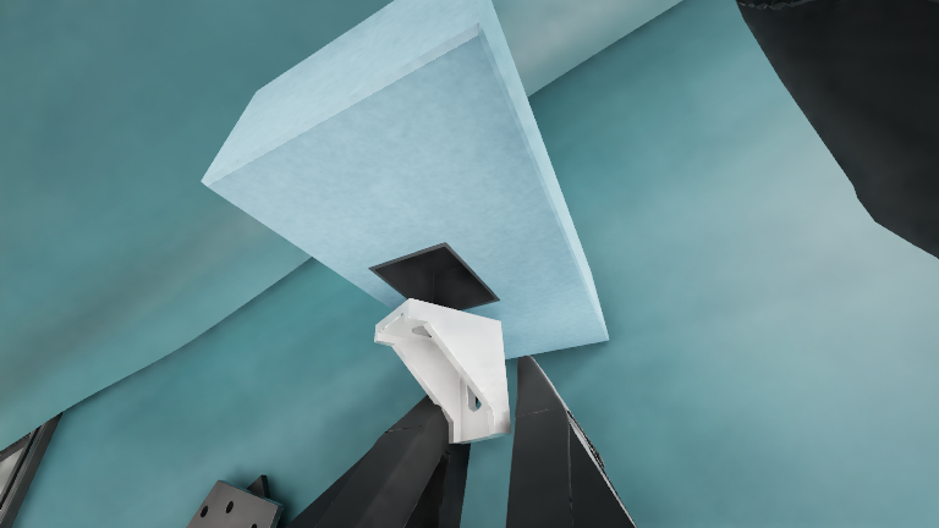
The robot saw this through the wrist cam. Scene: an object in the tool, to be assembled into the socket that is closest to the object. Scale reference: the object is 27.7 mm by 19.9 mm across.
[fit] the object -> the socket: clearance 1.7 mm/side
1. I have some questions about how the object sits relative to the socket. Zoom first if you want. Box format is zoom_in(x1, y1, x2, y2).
zoom_in(220, 160, 560, 500)
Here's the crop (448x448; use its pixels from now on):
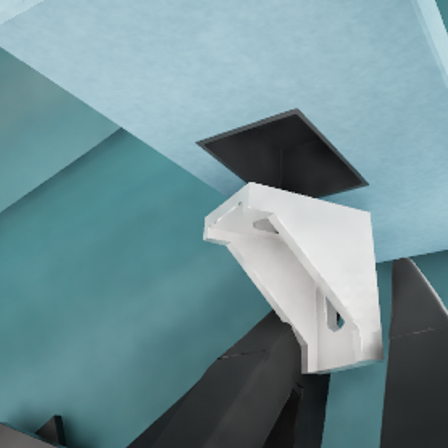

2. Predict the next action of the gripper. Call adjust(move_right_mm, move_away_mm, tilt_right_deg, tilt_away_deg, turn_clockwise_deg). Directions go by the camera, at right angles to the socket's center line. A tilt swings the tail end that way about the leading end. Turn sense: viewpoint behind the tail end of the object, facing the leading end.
adjust(-0.3, 0.5, -2, -1, 27)

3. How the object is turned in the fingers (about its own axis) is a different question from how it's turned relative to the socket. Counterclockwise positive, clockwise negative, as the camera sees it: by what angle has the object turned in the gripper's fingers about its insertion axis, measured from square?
26°
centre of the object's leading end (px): [287, 215]
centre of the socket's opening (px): [287, 166]
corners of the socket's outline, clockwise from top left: [200, 145], [299, 112], [363, 183], [279, 205]
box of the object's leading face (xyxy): [203, 179, 370, 242]
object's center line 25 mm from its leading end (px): [288, 349]
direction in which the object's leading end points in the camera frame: [-0.05, -0.84, 0.55]
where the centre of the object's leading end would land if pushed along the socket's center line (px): [289, 164]
